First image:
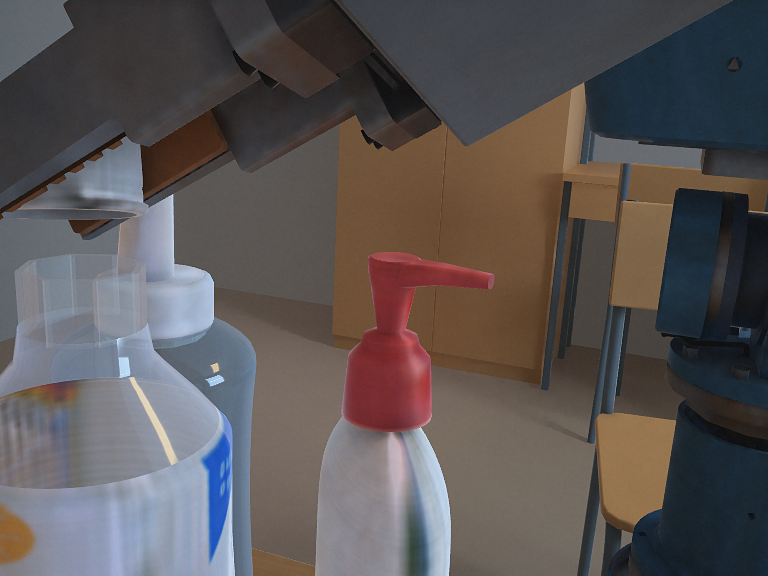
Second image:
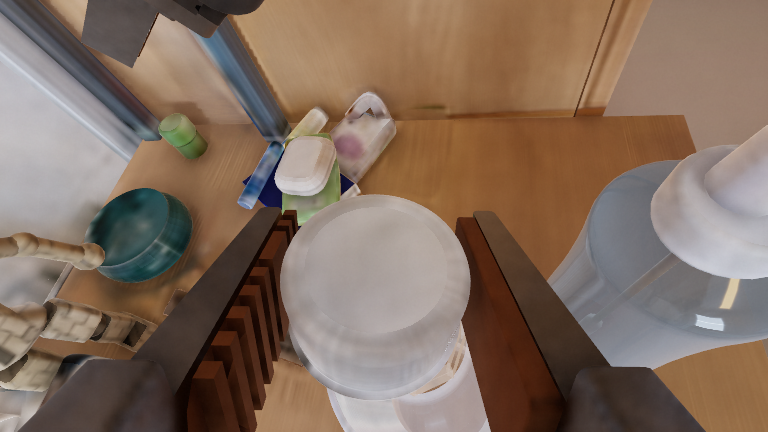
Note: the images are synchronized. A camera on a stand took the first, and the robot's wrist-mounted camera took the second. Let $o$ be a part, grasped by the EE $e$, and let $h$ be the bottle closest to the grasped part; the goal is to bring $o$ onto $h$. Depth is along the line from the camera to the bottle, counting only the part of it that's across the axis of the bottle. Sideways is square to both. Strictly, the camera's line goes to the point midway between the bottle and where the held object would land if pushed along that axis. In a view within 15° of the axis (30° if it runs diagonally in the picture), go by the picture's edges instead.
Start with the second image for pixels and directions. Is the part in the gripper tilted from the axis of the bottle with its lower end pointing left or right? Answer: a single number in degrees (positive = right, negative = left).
-12.1

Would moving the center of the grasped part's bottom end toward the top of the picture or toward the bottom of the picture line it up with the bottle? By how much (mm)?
0.3 mm down

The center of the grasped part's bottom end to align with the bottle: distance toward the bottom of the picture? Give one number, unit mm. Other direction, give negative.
0.3

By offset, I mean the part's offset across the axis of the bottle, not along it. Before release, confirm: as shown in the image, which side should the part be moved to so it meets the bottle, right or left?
Right

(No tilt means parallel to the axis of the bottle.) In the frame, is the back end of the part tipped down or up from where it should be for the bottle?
up

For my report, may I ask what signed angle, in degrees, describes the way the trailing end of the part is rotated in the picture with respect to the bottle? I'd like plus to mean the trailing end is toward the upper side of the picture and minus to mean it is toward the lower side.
+6.9°
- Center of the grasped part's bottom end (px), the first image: [65, 214]
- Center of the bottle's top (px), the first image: [82, 266]
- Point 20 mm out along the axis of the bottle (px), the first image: [77, 165]
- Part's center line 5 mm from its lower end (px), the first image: [64, 188]
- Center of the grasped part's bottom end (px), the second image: [374, 309]
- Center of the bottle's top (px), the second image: [405, 324]
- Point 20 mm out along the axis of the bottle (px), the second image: [389, 294]
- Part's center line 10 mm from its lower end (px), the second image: [375, 284]
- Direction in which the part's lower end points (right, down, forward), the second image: [-0.04, 0.60, 0.80]
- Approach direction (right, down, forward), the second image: [0.18, 0.49, 0.85]
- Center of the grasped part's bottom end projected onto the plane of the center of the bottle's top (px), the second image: [385, 324]
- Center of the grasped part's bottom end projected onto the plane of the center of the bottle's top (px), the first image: [68, 271]

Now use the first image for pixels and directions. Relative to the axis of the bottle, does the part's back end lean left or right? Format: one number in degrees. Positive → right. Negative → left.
1.1
